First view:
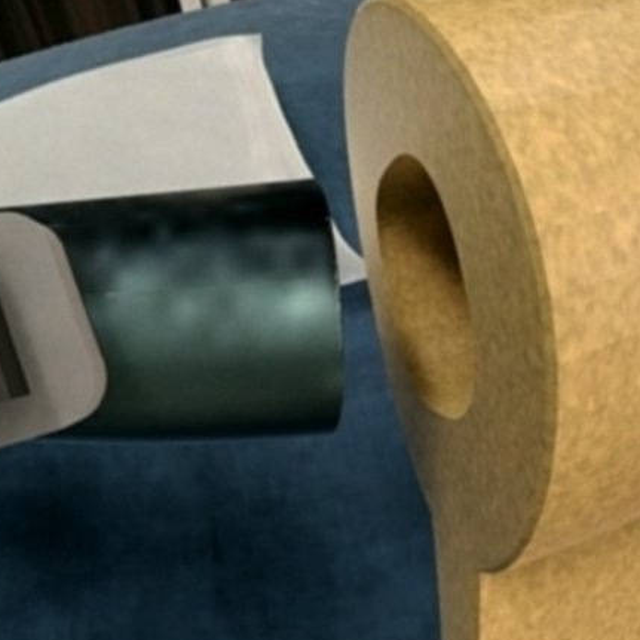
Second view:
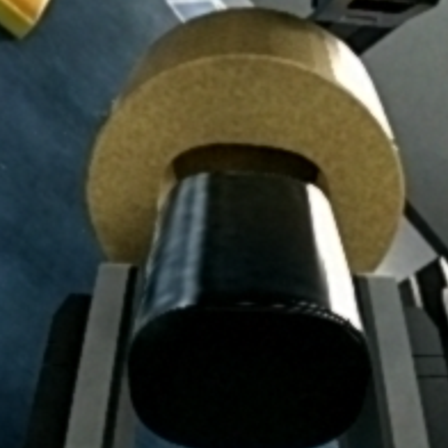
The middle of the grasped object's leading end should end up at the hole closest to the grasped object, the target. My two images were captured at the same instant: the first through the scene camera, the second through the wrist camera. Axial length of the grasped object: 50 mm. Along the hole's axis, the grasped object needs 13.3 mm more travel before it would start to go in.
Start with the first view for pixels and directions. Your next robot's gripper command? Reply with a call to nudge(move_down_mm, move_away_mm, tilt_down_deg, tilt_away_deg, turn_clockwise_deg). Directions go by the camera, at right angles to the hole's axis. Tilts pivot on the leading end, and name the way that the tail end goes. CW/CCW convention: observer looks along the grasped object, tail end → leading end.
nudge(0.5, 0.4, 7, 2, 0)
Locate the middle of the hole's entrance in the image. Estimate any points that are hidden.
(416, 288)
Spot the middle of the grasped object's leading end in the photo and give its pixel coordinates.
(320, 307)
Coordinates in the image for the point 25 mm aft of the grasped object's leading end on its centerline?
(129, 320)
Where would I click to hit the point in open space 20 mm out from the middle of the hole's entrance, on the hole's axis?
(270, 321)
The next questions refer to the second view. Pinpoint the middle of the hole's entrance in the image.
(243, 208)
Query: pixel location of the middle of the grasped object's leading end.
(244, 239)
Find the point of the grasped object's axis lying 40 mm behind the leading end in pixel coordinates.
(248, 351)
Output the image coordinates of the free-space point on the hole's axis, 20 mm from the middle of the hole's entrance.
(241, 259)
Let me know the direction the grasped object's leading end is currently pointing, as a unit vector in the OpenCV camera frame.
[-0.04, -0.42, 0.91]
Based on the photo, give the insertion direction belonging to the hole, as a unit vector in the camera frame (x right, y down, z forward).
[0.01, -0.52, 0.85]
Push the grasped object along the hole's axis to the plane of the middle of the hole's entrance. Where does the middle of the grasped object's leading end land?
(245, 206)
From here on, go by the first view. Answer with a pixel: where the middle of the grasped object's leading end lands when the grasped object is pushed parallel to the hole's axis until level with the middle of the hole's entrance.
(416, 284)
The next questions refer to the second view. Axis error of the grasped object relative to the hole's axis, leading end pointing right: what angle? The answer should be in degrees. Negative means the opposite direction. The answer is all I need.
-2
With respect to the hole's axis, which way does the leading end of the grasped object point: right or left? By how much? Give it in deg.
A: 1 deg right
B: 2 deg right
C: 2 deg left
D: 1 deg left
C
